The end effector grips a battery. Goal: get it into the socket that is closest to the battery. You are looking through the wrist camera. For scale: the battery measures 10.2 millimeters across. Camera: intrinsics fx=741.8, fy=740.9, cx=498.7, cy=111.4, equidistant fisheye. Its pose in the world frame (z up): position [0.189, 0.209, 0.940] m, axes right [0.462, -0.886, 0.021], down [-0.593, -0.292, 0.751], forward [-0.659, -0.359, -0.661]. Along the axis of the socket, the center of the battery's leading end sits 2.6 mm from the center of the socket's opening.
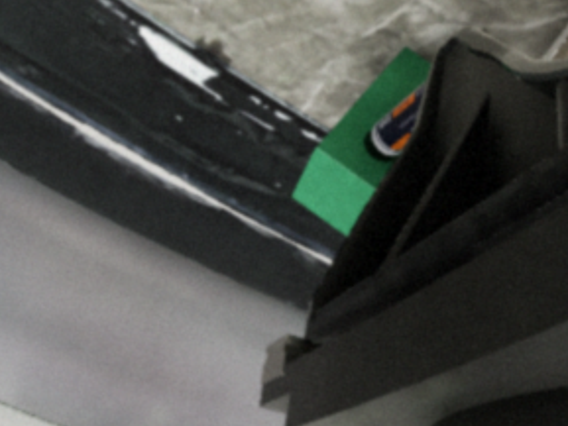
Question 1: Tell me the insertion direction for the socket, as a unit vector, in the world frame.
[-1.00, 0.00, 0.00]

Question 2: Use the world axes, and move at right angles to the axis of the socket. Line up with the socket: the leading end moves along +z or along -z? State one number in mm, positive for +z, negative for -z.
0

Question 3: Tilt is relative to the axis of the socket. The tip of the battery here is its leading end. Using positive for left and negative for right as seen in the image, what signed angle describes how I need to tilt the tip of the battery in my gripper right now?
-12°

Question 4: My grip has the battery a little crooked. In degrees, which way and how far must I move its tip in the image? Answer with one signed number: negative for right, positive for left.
-12°
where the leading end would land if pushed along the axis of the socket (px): [383, 144]
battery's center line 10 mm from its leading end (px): [406, 123]

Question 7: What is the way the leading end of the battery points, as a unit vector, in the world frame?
[-0.98, 0.18, -0.12]
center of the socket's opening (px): [382, 145]
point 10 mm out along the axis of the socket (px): [395, 123]
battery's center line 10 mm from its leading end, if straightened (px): [400, 117]

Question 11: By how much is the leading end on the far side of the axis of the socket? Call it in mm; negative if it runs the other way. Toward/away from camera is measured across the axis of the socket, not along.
1
